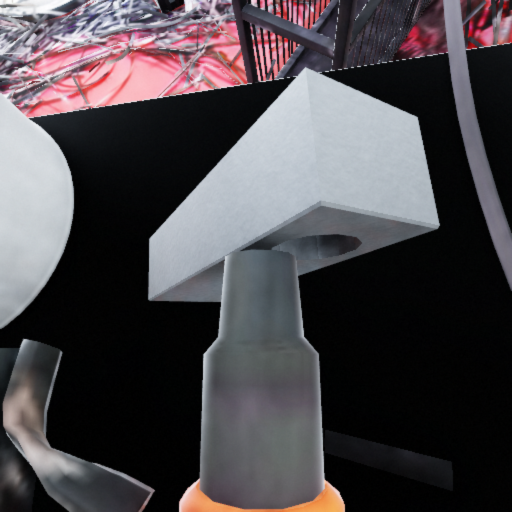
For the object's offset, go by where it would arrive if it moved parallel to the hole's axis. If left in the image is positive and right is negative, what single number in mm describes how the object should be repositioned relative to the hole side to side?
-11 mm
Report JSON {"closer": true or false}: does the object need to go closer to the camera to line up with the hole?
{"closer": false}
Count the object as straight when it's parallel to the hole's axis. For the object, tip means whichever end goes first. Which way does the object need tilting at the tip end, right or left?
Left
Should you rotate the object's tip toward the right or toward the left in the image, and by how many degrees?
Toward the left, 3°
